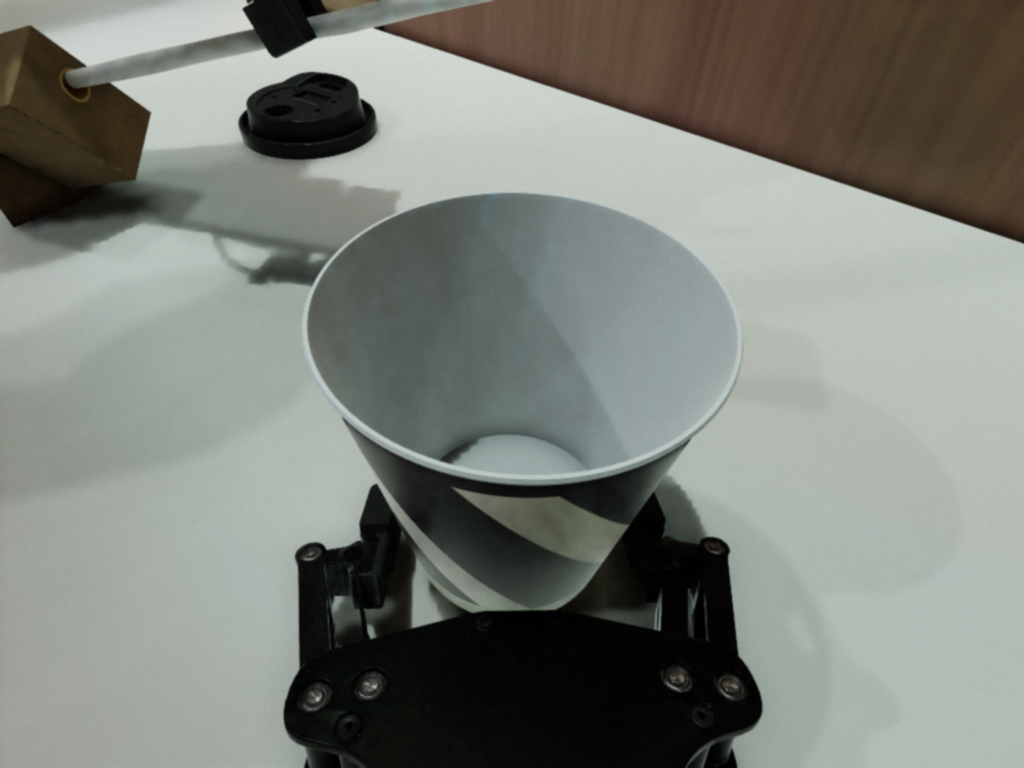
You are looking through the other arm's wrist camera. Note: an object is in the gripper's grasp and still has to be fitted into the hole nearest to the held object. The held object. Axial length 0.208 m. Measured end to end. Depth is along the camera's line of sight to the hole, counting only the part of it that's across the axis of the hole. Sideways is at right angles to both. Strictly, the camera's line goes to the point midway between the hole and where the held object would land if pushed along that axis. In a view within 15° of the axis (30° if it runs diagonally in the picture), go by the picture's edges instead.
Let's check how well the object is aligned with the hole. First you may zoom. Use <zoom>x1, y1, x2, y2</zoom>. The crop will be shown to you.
<zoom>20, 20, 120, 120</zoom>
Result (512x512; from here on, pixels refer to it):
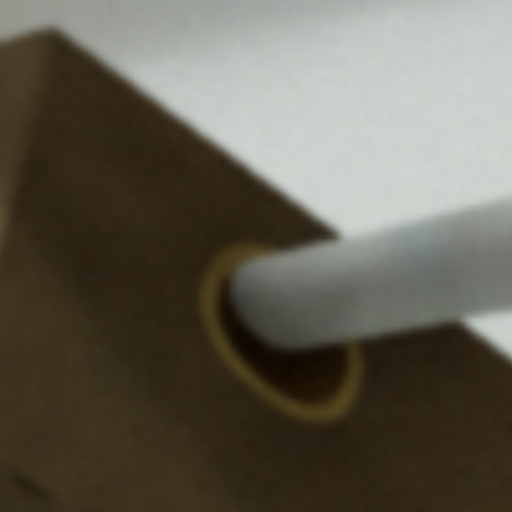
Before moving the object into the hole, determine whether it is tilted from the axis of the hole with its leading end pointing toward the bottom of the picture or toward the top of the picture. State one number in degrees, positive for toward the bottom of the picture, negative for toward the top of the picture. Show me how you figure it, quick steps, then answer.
Leading end at (275, 304)
20 mm back along its center line: (434, 269)
If it were straight, that would be at (432, 268)
The difference has a component of 1.4 px toward the bottom of the picture
At about 14.45 px/mm, that's 1.4 / 14.45 = 0.1 mm
Its rear end leans asin(0.1 / 20) = 0° that way
=> 0
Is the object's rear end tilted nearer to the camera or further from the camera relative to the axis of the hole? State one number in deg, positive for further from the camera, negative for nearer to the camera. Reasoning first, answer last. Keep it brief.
If it were straight, the object would be seen about 39° from end-on
It's seen about 39° from end-on
Its rear end leans 39 - 39 = 0°
=> 0
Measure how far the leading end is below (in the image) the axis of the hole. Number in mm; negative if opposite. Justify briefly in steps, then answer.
Leading end at (275, 304), hole at (285, 333)
Gap along the axis ≈ 0.5 mm
Pushed straight in, it lands at (272, 305)
Its miss has a component of 32.2 px toward the top of the picture
Scale that way ≈ 14.13 px/mm
Offset = 32.2 / 14.13 = 2.3 mm
=> -2.3
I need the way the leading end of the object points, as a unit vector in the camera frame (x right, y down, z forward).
[-0.95, -0.02, 0.31]
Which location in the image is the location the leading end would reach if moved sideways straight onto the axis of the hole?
(288, 333)
